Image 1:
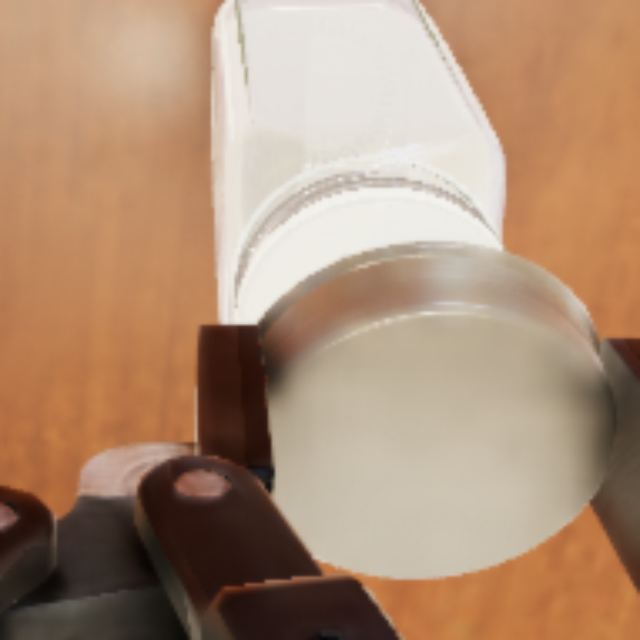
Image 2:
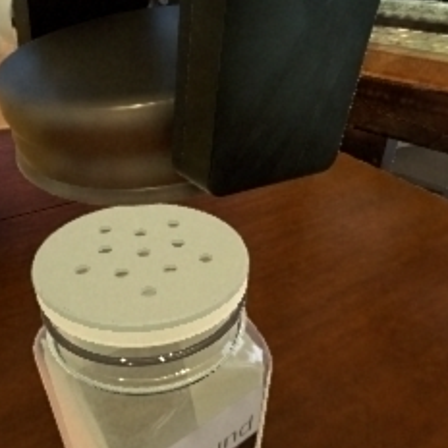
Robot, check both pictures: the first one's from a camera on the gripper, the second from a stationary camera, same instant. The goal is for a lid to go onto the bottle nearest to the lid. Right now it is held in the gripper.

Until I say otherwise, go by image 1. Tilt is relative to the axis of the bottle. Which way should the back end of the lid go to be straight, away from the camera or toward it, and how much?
Toward the camera, 9 degrees.
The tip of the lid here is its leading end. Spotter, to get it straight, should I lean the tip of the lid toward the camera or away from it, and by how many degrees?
Away from the camera, 9°
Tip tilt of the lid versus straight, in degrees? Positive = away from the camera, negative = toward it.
-9°
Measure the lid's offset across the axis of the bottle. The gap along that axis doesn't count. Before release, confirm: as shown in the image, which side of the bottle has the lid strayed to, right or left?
Right
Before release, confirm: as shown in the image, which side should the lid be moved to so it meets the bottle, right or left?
Left
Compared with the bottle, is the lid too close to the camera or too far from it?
Too close
